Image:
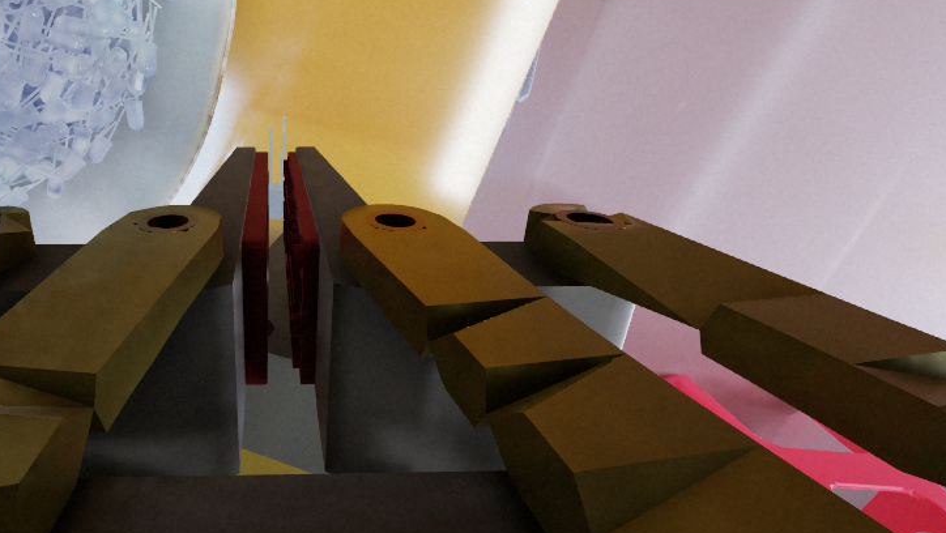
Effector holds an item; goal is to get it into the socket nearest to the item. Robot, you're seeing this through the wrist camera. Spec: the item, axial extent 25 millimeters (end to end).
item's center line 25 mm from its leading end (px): [278, 117]
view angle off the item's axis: 65.9°
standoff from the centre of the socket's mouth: 29.5 mm
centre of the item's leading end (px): [274, 218]
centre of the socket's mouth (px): [257, 327]
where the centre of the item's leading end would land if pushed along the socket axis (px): [273, 317]

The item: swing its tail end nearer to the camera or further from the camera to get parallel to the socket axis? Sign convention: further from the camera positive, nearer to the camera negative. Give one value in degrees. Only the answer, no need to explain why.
+0.6

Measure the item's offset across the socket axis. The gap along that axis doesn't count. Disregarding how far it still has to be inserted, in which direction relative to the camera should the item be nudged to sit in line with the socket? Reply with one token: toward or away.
toward

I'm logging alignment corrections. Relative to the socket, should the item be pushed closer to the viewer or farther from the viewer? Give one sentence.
It should be pushed closer to the viewer.
